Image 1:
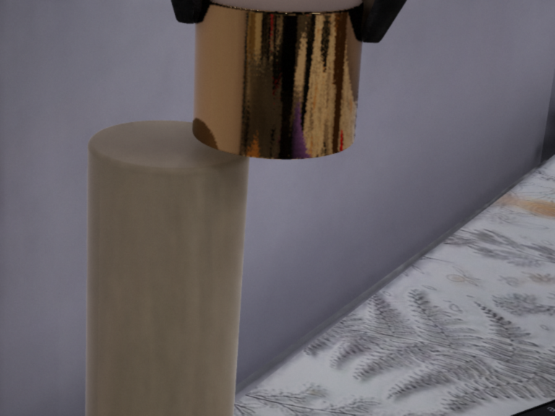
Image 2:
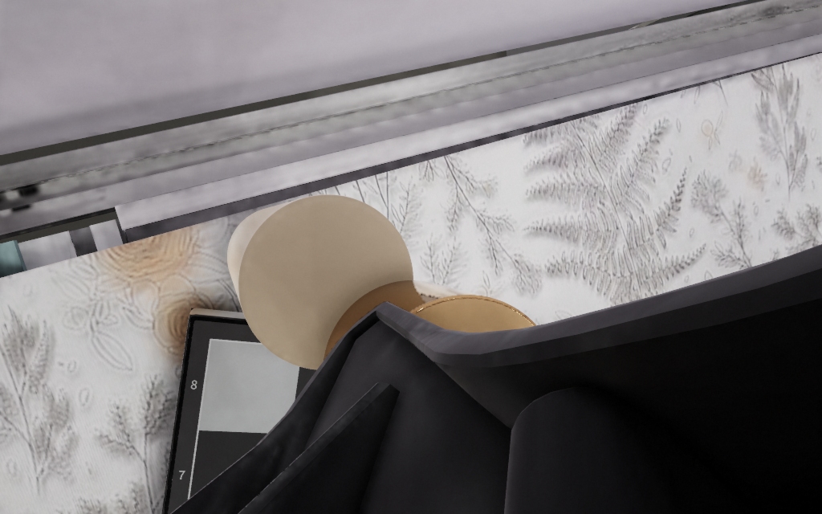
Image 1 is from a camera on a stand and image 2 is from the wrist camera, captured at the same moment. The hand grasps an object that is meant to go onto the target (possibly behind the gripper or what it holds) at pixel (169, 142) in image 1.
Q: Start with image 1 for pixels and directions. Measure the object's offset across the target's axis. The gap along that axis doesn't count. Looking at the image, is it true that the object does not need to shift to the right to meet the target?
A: Yes
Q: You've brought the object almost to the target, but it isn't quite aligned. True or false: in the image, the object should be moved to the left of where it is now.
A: True
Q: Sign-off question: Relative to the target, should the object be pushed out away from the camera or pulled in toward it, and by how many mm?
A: Out away from the camera, 3 mm
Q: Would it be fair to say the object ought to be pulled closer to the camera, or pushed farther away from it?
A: pushed
